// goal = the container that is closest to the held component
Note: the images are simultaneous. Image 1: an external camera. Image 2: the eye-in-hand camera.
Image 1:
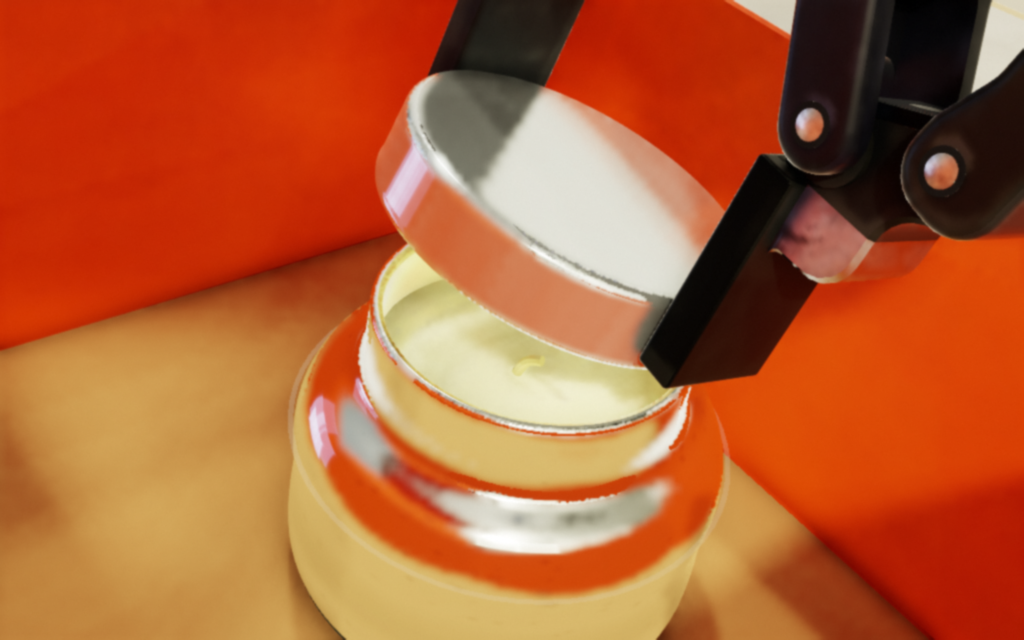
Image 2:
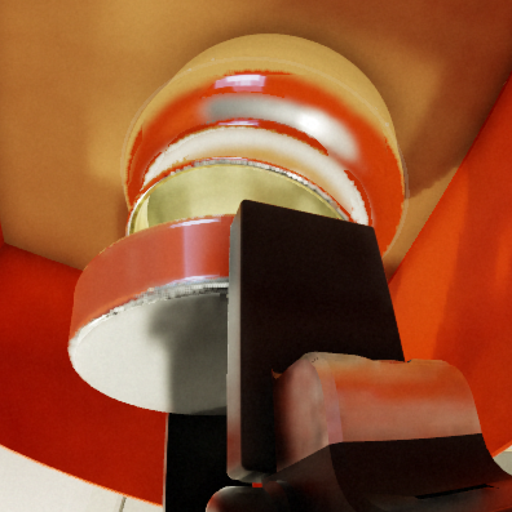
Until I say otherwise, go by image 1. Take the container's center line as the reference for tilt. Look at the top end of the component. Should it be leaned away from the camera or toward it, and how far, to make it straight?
Toward the camera, 8 degrees

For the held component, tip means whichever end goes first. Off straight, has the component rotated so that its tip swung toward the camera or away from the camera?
Toward the camera

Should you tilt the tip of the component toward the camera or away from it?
away

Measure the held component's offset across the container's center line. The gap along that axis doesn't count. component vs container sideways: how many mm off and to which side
0.8 mm, left

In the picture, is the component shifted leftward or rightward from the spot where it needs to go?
It's shifted leftward.

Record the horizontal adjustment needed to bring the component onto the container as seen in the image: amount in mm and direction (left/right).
0.8 mm right

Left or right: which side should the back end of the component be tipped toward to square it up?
Left
